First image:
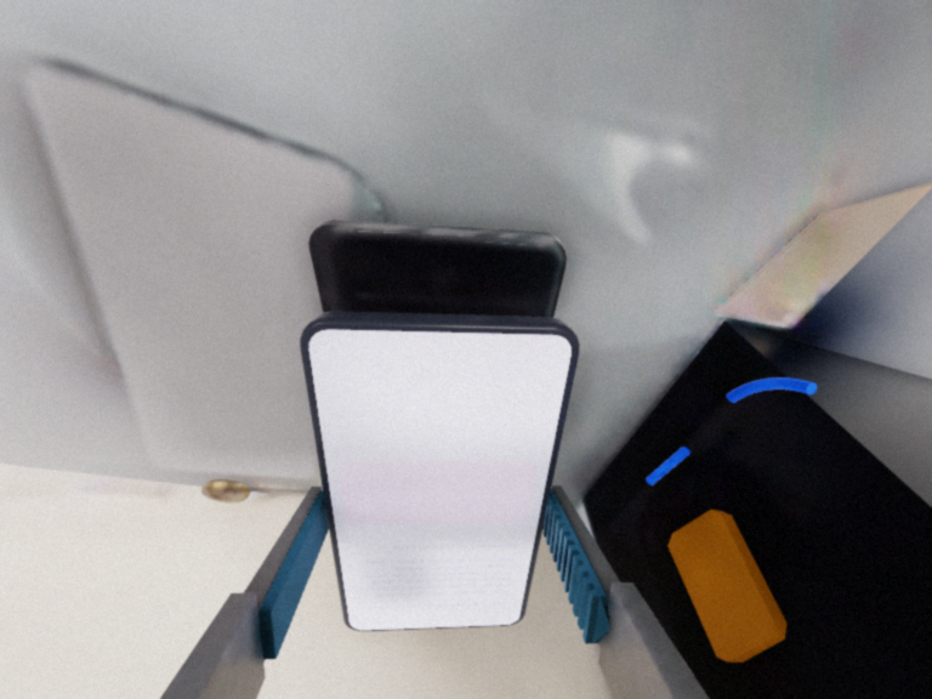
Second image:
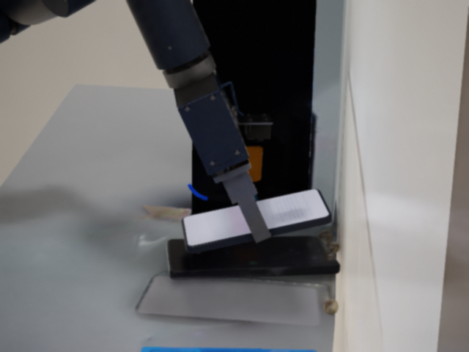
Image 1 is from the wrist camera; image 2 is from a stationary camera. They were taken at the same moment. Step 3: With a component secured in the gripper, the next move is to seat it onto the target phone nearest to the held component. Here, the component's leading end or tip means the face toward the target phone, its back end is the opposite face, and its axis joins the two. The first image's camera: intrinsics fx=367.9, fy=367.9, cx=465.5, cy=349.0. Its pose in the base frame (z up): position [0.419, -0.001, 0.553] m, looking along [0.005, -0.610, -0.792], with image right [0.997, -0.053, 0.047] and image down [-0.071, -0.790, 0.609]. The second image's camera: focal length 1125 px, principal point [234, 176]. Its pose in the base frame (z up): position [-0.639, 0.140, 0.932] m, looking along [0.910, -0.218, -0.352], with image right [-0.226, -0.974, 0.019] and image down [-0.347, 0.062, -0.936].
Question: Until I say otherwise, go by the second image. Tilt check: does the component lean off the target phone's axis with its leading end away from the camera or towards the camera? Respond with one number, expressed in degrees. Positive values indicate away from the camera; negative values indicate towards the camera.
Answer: 2

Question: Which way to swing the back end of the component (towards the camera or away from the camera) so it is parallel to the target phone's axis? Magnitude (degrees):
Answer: Away, 2 deg

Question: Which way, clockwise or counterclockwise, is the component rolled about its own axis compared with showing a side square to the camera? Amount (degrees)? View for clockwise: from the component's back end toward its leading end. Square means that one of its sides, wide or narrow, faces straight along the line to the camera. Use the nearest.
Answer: Counterclockwise, 3 deg

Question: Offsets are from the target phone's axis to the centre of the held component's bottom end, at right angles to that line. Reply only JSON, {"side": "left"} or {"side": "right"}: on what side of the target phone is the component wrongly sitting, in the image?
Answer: {"side": "right"}

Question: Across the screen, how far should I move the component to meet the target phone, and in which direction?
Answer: 4.1 mm to the left

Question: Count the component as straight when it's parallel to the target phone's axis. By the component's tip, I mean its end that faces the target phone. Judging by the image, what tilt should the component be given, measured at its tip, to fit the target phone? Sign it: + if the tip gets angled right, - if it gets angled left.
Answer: -12°
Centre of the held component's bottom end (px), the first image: [439, 497]
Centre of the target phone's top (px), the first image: [439, 425]
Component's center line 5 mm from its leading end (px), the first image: [439, 507]
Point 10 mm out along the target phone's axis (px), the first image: [439, 443]
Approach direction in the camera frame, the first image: [-0.05, -0.61, 0.79]
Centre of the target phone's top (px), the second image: [251, 252]
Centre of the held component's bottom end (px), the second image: [255, 223]
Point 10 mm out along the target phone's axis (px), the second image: [251, 243]
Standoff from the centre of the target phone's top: 32.5 mm
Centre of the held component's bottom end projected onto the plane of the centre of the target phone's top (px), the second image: [255, 251]
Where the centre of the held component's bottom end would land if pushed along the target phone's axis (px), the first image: [439, 431]
